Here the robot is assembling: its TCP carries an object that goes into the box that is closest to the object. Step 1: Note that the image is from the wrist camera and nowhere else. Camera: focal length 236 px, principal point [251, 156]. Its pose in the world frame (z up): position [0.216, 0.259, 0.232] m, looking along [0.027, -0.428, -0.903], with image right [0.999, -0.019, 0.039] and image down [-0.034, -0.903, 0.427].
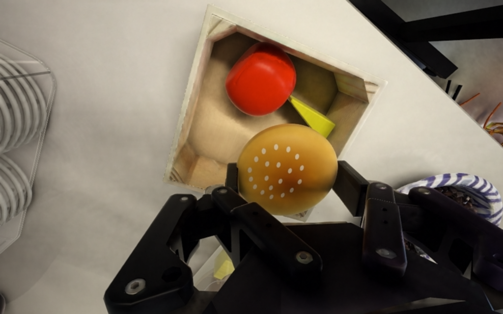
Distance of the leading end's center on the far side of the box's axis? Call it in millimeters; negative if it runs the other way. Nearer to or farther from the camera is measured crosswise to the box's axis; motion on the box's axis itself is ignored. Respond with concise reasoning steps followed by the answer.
Leading end at [284, 169], box at [266, 135]
Gap along the axis ≈ 24.1 mm
Pushed straight in, it lands at [279, 154]
Its miss has a component of 22.1 px away from the camera
Scale that way ≈ 1.18 px/mm
Offset = 22.1 / 1.18 = 18.7 mm
Final answer: +18.7
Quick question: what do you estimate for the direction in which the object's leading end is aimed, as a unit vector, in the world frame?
[-0.01, 0.03, -1.00]
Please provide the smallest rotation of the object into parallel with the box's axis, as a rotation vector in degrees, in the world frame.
[-2, 0, 0]
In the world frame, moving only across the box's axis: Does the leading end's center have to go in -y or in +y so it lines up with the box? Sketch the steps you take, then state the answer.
Move right ≈ -5.3 mm, along [0.95, 0.30, 0.00]
Move away from the camera ≈ -18.8 mm, along [0.30, -0.95, 0.00]
y: -5.3 × 0.3 + -18.8 × -0.95 = 16.3 mm
Final answer: +y
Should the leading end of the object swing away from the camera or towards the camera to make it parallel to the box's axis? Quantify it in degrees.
Away, 2 degrees
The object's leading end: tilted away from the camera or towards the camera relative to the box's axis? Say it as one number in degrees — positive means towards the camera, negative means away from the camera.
+2
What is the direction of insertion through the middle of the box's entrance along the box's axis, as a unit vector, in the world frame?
[0.00, 0.00, -1.00]
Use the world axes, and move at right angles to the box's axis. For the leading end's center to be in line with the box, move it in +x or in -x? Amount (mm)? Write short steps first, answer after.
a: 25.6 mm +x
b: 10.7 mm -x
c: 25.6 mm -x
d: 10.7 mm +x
Move right ≈ -5.3 mm, along [0.95, 0.30, 0.00]
Move away from the camera ≈ -18.8 mm, along [0.30, -0.95, 0.00]
x: -5.3 × 0.95 + -18.8 × 0.3 = -10.7 mm
Final answer: b
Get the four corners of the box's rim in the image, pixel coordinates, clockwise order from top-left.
[211, 13], [380, 85], [303, 217], [167, 179]
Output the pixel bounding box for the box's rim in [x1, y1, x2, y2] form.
[167, 13, 380, 217]
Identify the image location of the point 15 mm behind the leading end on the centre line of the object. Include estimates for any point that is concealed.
[288, 180]
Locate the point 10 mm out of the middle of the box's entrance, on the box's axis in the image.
[267, 140]
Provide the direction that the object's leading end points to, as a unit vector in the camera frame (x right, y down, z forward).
[-0.05, -0.45, 0.89]
